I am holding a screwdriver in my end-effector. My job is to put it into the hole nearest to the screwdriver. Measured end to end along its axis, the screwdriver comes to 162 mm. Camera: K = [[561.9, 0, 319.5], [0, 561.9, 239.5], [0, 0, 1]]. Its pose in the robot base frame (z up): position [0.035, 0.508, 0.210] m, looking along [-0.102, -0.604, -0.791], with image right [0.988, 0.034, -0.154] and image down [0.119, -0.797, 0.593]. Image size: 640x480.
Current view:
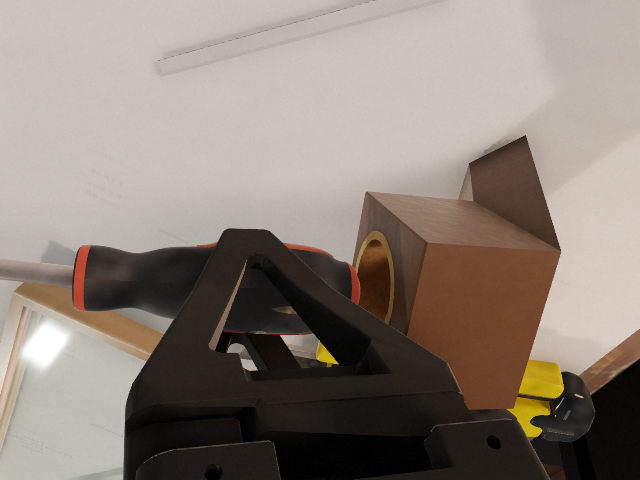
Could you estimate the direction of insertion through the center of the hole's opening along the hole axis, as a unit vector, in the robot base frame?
[0.93, -0.18, -0.33]

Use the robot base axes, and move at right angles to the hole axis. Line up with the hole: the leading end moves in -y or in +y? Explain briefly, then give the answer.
Move down in the image ≈ -2.2 mm, along [0.09, -0.74, 0.66]
Move away from the camera ≈ -2.7 mm, along [-0.36, -0.64, -0.67]
y: -2.2 × -0.74 + -2.7 × -0.64 = 3.4 mm
Final answer: +y

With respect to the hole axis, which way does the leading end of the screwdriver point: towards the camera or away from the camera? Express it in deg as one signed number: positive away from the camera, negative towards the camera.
-1

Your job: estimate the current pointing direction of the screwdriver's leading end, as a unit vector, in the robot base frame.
[0.94, -0.19, -0.29]

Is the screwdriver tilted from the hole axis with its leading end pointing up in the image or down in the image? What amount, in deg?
Down, 2°

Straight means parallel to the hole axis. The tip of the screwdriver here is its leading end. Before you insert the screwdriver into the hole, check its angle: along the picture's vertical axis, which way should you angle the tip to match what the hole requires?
Up

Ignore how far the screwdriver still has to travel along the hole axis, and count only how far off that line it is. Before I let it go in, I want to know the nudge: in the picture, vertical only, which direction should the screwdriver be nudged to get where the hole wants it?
Up

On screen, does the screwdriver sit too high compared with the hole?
No

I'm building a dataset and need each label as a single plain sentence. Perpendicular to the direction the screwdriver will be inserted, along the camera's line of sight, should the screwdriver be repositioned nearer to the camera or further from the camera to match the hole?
It should be repositioned nearer to the camera.

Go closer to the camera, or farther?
Closer.

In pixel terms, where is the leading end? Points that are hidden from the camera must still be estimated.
(357, 293)

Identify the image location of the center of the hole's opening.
(371, 287)

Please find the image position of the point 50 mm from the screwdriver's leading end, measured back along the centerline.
(202, 281)

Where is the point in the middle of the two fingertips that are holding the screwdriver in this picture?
(239, 268)

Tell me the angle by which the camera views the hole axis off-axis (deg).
69°

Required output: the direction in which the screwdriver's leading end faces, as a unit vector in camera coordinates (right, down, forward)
[0.96, 0.10, 0.25]

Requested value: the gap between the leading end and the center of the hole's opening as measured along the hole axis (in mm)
4.1 mm

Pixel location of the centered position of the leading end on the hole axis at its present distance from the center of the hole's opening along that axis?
(360, 286)

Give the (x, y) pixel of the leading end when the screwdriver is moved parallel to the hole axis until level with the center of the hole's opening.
(368, 294)

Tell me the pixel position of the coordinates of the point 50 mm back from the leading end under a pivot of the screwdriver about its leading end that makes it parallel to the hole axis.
(202, 287)
